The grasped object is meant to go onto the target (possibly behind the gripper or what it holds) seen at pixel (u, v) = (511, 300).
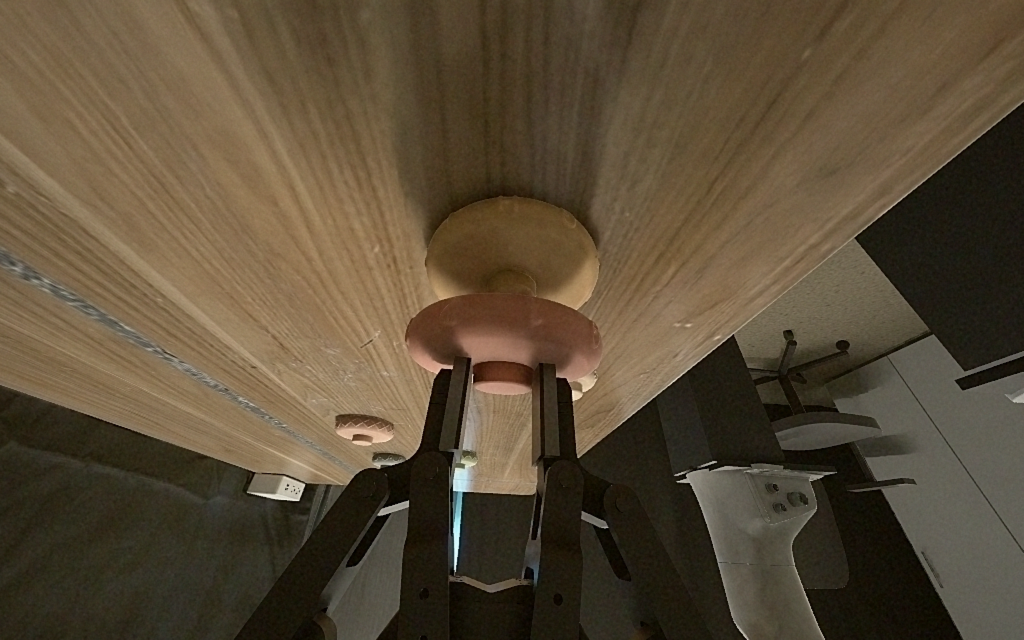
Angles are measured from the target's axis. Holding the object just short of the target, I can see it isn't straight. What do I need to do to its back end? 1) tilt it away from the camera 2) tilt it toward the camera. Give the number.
2
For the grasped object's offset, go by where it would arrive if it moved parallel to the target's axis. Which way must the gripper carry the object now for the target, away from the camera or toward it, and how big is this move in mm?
Away from the camera, 7.7 mm.
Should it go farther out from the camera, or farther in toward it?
Farther out from the camera, 7.7 mm.
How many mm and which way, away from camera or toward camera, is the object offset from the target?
7.7 mm toward the camera.
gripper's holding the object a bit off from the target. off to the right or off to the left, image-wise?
to the left
